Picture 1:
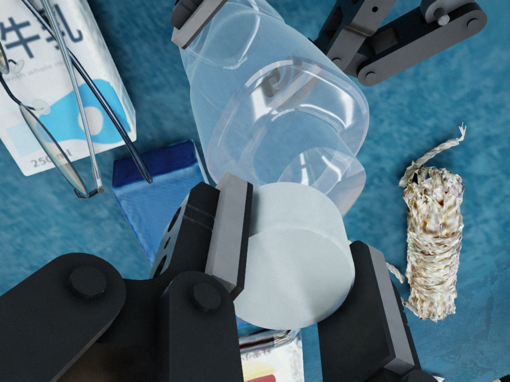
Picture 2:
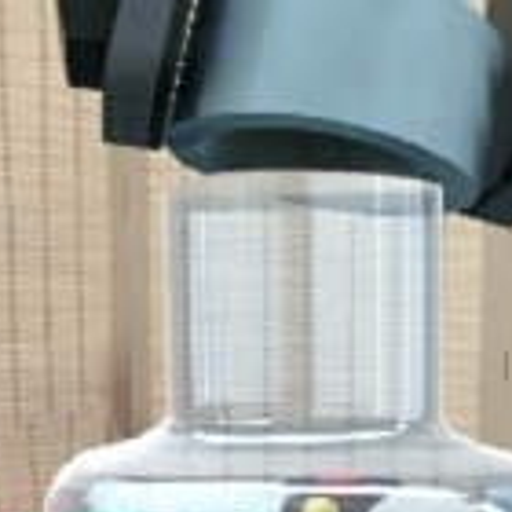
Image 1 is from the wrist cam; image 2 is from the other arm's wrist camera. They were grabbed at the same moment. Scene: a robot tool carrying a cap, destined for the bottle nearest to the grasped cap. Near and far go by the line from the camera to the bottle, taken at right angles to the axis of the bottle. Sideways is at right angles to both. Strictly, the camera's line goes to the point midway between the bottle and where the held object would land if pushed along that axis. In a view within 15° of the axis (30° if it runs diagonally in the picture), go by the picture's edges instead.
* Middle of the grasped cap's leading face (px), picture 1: (282, 236)
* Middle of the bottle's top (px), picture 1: (318, 192)
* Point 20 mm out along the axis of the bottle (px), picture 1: (345, 238)
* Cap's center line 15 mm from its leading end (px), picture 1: (284, 273)
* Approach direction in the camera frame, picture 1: [-0.22, -0.54, 0.81]
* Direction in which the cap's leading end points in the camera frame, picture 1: [0.01, -0.53, 0.85]
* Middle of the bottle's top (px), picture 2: (298, 192)
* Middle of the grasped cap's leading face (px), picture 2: (320, 169)
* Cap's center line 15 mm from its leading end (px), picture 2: (346, 49)
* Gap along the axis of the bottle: 4.8 mm
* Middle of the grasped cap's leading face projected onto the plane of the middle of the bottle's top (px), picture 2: (320, 211)
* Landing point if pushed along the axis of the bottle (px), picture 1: (277, 225)
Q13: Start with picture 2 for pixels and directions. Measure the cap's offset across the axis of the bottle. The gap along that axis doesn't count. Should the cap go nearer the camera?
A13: Yes
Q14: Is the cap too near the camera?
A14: No
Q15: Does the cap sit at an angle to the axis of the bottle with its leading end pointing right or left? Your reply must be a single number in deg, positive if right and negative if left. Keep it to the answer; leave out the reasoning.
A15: -11
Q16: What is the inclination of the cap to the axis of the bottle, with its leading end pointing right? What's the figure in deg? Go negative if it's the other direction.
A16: -11
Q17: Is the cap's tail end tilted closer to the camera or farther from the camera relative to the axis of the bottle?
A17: Farther
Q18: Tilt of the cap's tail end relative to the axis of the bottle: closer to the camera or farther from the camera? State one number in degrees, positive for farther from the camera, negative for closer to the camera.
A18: 7
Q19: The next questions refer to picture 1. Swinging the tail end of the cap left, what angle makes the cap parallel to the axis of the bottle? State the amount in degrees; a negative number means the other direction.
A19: -11
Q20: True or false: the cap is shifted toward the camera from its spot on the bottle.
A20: False
